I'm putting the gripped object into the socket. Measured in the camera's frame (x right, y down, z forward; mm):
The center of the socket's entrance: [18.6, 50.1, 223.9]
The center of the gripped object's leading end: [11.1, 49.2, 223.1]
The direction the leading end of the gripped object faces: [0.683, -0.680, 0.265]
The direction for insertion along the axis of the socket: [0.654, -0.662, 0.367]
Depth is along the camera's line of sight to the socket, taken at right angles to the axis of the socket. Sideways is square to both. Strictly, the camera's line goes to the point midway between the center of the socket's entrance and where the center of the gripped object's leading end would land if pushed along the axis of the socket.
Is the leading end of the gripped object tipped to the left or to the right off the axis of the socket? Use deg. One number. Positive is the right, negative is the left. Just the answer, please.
2

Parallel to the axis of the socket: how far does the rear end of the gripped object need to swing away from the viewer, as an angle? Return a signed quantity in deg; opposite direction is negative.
-6

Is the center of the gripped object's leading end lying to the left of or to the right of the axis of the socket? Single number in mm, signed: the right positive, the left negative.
-6.1
